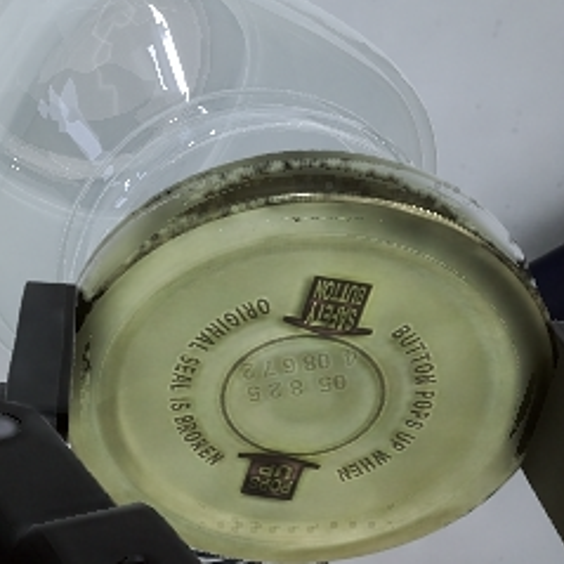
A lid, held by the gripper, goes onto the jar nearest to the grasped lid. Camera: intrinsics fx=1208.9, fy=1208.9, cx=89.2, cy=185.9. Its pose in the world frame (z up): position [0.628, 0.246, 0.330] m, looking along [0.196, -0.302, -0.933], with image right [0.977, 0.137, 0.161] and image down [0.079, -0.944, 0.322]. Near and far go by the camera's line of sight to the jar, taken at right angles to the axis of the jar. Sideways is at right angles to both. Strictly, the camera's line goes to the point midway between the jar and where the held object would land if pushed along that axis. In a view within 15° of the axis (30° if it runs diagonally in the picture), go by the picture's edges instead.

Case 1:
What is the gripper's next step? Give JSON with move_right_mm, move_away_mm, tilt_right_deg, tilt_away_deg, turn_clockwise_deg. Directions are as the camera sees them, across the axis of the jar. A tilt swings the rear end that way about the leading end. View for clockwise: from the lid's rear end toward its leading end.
{"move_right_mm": 0.3, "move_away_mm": 0.1, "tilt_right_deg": 17, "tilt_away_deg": -5, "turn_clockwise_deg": 0}

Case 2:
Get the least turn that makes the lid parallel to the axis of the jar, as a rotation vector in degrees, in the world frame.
[-16, 9, 0]

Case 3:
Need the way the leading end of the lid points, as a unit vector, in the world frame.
[0.16, 0.27, -0.95]

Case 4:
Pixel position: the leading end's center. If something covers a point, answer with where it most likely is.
(296, 348)

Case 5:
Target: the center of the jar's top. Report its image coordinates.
(269, 308)

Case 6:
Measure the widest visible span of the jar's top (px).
397 px

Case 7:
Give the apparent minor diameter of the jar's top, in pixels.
343 px

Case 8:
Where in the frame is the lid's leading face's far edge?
(403, 487)

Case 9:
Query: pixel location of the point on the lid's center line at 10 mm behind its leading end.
(304, 398)

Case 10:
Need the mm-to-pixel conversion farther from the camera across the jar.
5.8

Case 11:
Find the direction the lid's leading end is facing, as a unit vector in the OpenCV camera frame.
[0.04, -0.55, 0.84]

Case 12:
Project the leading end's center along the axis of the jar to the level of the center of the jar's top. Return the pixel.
(267, 308)

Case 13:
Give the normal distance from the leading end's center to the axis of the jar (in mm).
0.3 mm
